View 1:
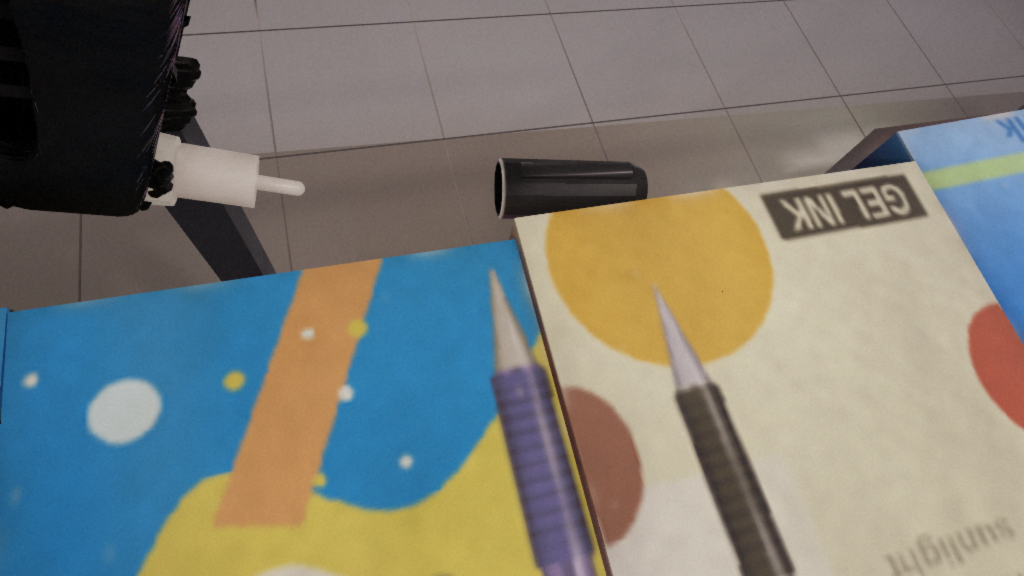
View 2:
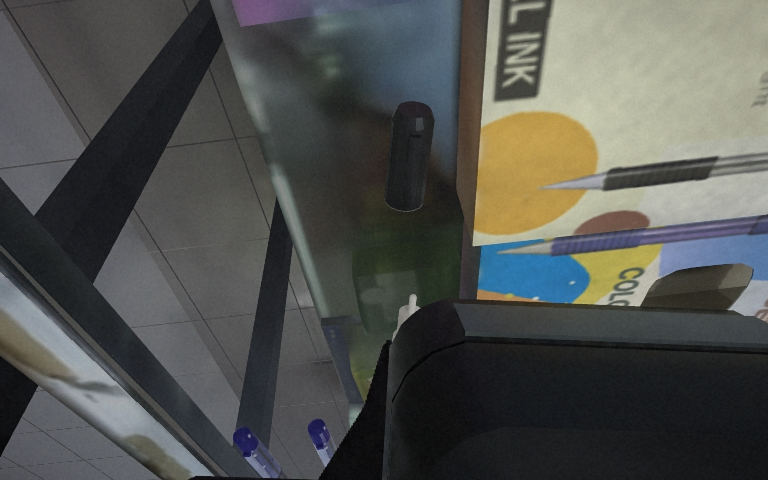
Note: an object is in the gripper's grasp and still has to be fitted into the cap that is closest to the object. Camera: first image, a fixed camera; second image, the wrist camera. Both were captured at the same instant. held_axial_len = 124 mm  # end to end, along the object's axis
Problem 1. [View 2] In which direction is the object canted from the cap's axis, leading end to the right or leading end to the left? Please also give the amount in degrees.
Left, 2°

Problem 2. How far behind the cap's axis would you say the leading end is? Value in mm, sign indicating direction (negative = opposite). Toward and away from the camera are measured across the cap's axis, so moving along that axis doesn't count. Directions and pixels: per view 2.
-5.8

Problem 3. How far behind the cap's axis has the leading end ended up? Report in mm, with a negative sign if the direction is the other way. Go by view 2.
-5.8

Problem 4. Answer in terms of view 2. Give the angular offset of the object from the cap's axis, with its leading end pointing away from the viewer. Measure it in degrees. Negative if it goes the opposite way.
14
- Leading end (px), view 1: (304, 189)
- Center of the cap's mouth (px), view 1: (498, 188)
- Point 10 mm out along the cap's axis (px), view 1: (439, 188)
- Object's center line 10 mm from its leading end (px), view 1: (229, 178)
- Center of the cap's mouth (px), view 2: (403, 199)
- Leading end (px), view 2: (413, 294)
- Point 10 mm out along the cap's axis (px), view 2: (400, 228)
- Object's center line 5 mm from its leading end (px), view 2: (411, 308)
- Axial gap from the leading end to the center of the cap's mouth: 30.2 mm
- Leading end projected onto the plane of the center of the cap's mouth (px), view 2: (426, 217)
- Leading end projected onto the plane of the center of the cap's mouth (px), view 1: (506, 190)

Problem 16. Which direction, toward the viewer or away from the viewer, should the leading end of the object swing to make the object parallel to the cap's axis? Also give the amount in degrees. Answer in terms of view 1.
Toward, 12°

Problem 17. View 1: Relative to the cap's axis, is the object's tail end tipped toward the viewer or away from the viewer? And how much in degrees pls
Toward, 12°
